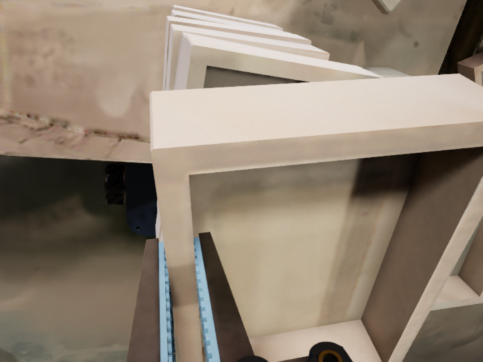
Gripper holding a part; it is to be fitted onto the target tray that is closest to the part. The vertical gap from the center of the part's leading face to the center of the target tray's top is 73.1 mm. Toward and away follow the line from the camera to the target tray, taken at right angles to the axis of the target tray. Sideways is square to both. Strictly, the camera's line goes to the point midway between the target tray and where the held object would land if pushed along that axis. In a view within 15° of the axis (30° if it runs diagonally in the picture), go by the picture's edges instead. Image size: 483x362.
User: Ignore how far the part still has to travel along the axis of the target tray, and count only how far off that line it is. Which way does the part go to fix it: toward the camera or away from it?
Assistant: Away from the camera, 11.9 mm.
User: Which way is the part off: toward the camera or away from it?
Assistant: Toward the camera, 11.9 mm.
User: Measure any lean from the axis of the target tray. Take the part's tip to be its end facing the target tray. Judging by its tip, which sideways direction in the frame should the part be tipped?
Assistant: Left
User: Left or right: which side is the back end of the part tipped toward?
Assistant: Left
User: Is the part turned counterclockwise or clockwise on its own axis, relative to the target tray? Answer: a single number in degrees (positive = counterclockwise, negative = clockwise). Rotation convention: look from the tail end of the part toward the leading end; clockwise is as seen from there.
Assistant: +11.9
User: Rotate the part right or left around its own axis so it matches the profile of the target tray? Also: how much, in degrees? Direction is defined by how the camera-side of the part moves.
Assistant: Right, 11.9°
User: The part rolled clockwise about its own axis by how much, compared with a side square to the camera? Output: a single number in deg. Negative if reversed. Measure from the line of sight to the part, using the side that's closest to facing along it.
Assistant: +21.8
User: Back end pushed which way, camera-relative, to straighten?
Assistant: Toward the camera.
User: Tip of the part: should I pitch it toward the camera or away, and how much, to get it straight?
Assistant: Away, 6.8°
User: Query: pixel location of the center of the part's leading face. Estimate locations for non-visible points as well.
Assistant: [292, 239]
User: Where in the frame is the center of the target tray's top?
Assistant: [265, 188]
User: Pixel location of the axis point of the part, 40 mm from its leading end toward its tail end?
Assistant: [319, 302]
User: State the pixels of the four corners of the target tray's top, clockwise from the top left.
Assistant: [191, 43], [387, 78], [313, 282], [159, 283]
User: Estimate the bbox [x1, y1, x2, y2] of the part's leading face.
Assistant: [149, 72, 460, 348]
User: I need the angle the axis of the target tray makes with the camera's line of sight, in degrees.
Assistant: 34.0°
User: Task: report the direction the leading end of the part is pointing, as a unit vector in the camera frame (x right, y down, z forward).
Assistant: [-0.20, -0.59, 0.78]
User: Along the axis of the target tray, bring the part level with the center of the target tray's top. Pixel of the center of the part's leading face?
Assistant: [257, 176]
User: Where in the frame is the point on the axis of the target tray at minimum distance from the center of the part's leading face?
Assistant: [301, 253]
